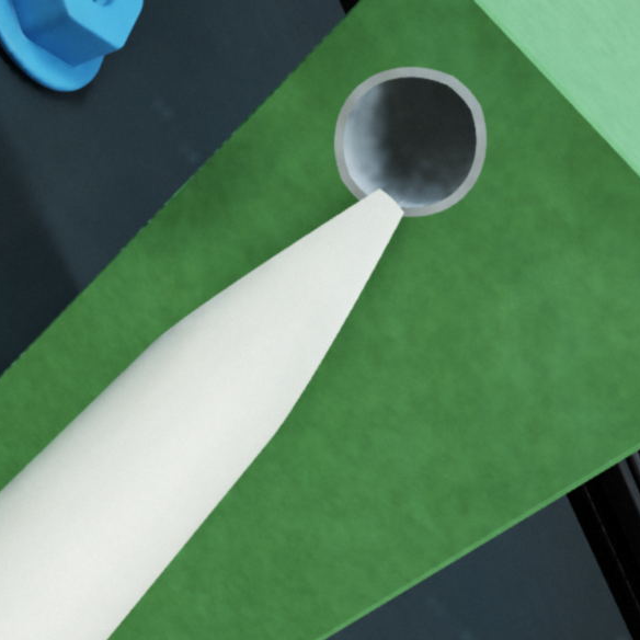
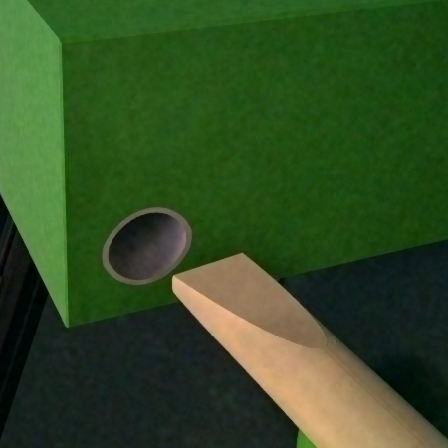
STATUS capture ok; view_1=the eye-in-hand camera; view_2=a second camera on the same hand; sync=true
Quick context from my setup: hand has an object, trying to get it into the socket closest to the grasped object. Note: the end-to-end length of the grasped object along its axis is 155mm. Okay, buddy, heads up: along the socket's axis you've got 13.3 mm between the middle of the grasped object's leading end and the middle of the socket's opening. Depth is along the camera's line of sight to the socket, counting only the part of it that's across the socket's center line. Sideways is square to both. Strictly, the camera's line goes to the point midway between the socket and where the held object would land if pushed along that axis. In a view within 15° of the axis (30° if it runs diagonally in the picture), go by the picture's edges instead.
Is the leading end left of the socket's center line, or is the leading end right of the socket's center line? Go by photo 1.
Left
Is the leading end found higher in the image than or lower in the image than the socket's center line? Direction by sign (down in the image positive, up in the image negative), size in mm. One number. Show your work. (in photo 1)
Leading end at (351, 238), socket at (408, 143)
Gap along the axis ≈ 13.3 mm
Pushed straight in, it lands at (393, 193)
Its miss has a component of 51.5 px down in the image
Scale that way ≈ 9.39 px/mm
Offset = 51.5 / 9.39 = 5.5 mm
=> 5.5
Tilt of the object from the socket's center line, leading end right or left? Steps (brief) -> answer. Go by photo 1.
Leading end at (351, 238)
50 mm back along its center line: (73, 541)
If it were straight, that would be at (104, 500)
The difference has a component of 34.5 px left
At about 13.42 px/mm, that's 34.5 / 13.42 = 2.6 mm
Its tail end leans asin(2.6 / 50) = 3° that way, so its leading end points right
=> Right
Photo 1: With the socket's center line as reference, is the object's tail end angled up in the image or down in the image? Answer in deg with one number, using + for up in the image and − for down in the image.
-5
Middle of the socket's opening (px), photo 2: (147, 246)
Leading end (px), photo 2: (206, 270)
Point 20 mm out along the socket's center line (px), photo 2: (195, 315)
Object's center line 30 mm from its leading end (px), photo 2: (320, 384)
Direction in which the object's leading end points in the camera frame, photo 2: [-0.49, -0.42, 0.76]
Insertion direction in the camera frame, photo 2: [-0.40, -0.45, 0.80]
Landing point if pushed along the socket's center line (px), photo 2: (174, 227)
